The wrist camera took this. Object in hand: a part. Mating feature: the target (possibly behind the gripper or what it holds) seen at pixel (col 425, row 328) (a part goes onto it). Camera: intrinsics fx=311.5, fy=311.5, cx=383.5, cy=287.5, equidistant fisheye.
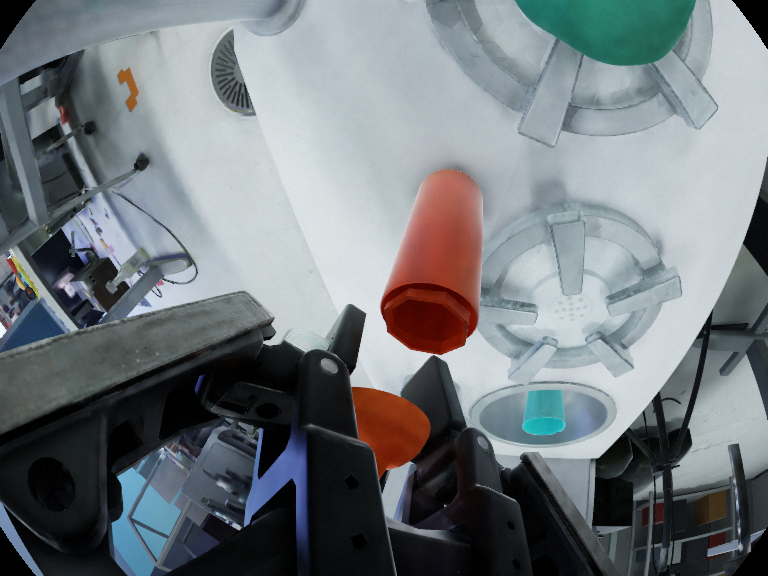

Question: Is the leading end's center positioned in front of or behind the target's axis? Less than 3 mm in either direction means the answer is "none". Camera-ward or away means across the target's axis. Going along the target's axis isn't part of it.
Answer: Behind

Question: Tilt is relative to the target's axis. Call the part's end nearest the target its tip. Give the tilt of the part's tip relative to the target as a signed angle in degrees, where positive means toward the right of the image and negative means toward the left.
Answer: -6°

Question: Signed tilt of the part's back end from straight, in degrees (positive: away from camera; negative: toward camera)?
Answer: -12°

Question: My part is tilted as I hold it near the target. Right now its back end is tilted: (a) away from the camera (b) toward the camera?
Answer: b

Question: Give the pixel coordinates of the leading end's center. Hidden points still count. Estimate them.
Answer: (371, 421)

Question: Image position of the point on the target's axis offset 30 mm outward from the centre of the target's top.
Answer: (400, 408)

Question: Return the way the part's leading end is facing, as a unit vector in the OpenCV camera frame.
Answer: [0.18, -0.53, 0.83]

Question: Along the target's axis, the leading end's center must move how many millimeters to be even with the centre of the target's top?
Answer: 32.9 mm

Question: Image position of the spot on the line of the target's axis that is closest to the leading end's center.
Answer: (397, 418)

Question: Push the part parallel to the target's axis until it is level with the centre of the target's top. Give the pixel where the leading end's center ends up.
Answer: (401, 338)

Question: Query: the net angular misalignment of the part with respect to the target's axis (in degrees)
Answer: 13
